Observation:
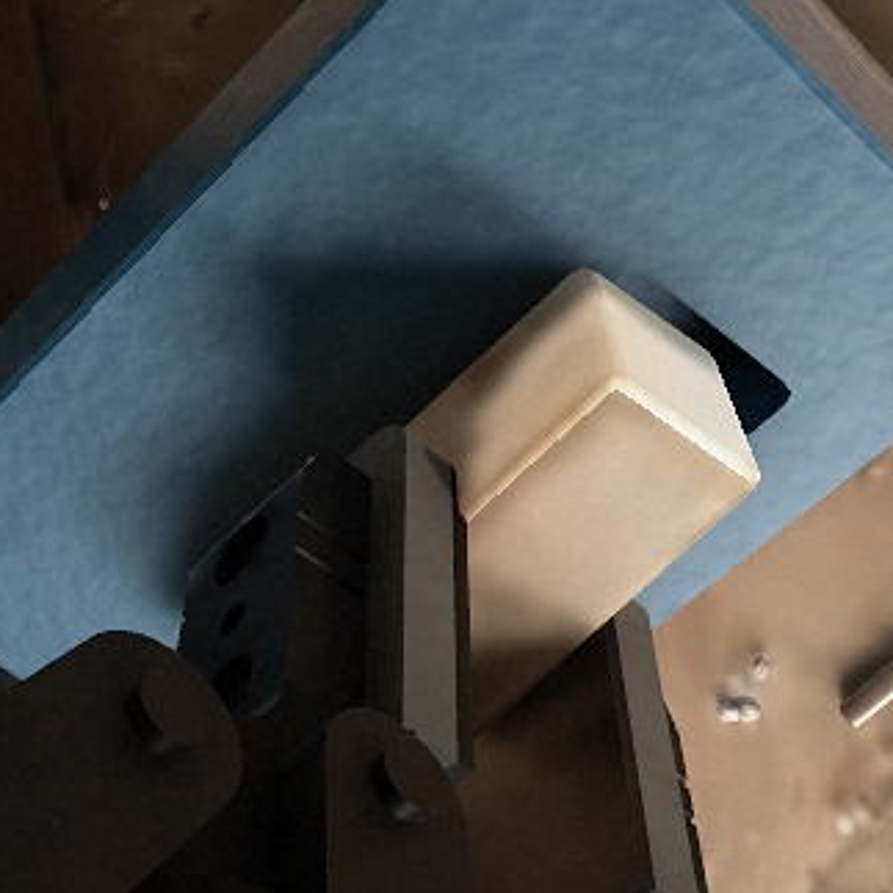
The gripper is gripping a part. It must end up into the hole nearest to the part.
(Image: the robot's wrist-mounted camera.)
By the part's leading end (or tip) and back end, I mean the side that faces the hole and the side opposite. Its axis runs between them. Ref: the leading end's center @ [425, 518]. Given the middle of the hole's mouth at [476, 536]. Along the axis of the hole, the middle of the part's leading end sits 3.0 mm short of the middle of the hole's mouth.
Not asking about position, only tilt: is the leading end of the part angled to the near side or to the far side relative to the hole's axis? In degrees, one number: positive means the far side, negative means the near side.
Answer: -1
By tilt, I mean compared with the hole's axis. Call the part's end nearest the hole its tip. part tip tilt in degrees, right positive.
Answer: -6
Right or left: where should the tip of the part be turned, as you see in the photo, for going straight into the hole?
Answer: right
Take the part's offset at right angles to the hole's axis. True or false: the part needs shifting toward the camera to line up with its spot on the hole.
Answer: False
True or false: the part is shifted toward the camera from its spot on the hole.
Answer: True
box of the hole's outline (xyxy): [182, 253, 799, 772]
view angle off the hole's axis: 34°
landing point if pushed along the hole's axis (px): [426, 500]
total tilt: 7°
